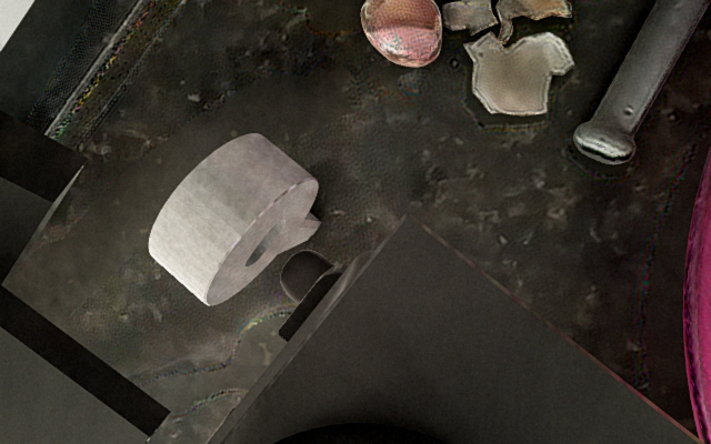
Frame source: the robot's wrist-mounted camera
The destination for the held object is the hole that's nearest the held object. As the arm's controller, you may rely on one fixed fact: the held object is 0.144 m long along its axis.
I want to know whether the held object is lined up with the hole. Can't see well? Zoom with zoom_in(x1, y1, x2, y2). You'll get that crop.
zoom_in(200, 190, 320, 310)
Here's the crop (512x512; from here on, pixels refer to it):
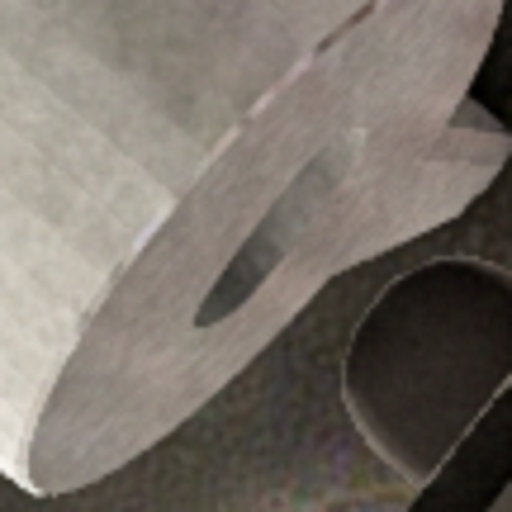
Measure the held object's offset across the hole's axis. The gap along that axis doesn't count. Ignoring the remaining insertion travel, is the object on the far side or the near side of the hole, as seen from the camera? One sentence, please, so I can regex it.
It is on the far side.
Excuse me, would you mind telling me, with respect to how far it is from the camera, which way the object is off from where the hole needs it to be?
Too far from the camera
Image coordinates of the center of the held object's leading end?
[378, 304]
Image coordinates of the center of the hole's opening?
[281, 227]
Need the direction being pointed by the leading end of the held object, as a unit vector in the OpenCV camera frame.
[-0.76, -0.63, 0.14]
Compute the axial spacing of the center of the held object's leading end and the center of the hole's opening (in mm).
9.7
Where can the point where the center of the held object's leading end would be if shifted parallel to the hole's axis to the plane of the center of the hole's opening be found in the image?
[293, 232]
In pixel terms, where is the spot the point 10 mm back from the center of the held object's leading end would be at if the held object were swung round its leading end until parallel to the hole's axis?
[467, 379]
